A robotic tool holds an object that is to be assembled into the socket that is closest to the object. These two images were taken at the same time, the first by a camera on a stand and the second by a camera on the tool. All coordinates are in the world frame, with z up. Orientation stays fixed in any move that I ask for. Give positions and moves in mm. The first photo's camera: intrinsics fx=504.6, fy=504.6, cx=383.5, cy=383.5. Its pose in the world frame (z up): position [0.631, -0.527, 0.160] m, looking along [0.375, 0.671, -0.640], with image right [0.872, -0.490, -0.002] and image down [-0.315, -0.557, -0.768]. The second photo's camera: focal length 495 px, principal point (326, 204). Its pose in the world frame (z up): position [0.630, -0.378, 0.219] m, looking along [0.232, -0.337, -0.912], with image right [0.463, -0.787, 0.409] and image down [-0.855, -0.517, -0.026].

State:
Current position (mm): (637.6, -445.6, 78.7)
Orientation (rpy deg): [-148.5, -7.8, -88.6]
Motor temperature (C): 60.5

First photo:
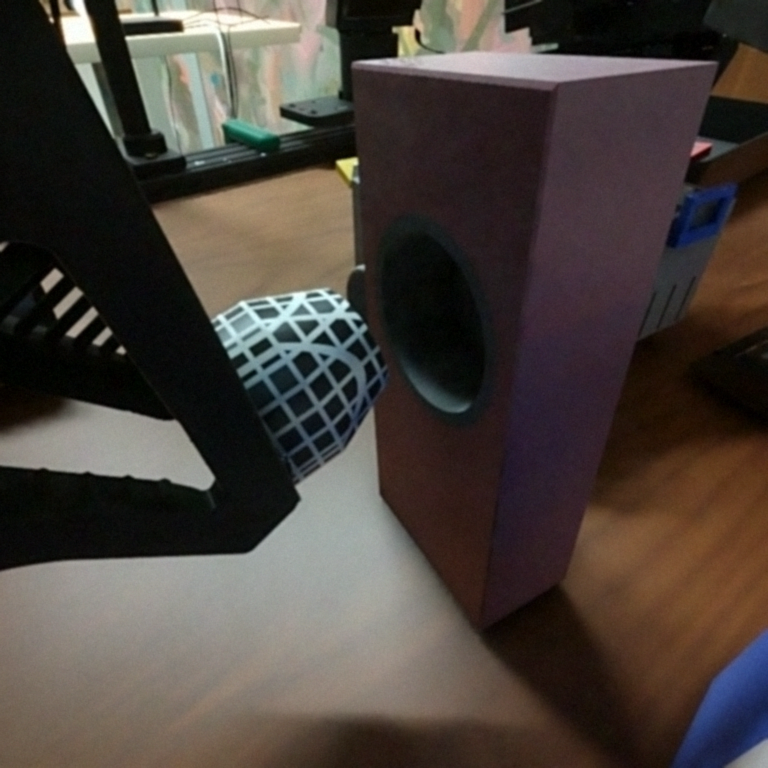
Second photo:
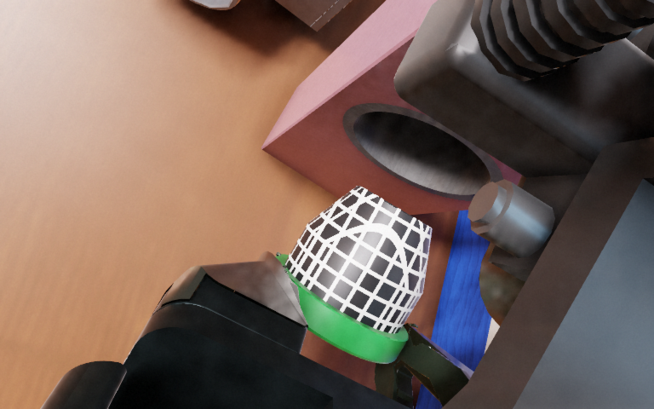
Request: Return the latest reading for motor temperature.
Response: 60.5 C
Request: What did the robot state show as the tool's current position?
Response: (637.6, -445.6, 78.7)
